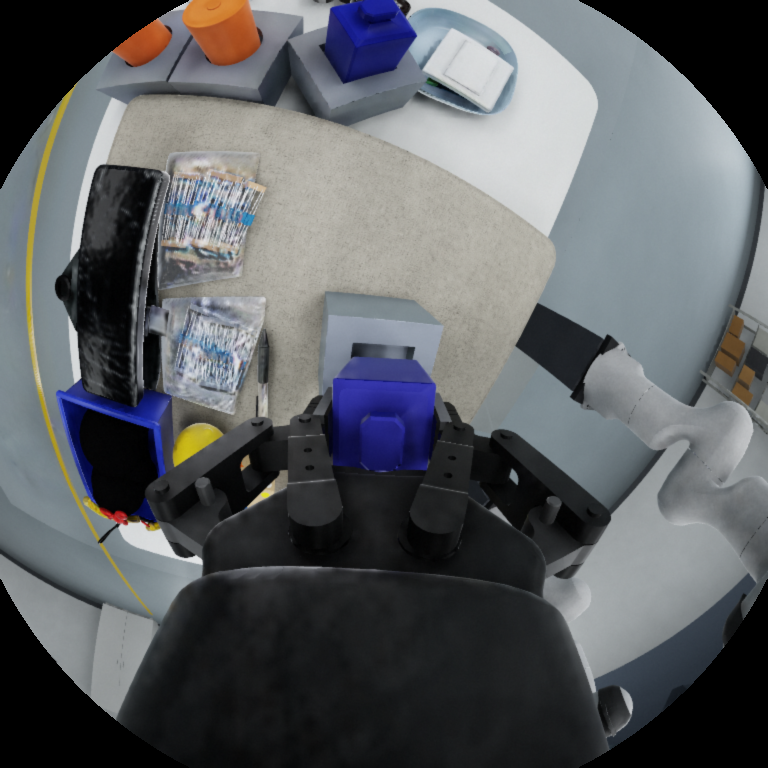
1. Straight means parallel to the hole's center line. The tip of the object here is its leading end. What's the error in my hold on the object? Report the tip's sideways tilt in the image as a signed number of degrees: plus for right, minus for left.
5.2°
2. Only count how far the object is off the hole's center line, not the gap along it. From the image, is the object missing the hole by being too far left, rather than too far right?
Yes
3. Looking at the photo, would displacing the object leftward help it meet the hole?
No
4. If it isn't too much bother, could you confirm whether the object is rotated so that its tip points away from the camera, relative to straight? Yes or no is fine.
Yes
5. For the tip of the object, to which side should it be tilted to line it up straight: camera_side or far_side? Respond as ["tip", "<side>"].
["tip", "camera_side"]
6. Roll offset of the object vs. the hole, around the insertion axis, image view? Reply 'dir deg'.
ccw 4.4
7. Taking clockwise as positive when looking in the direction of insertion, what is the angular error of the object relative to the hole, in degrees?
-4.4°
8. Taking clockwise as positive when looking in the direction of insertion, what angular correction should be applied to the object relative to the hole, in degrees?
4.4°
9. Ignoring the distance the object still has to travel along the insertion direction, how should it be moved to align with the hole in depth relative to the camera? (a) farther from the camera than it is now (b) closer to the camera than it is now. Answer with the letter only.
a
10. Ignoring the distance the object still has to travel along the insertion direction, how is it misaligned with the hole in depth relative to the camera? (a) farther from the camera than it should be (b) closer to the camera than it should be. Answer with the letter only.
b
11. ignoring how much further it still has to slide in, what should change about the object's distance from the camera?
make it farther
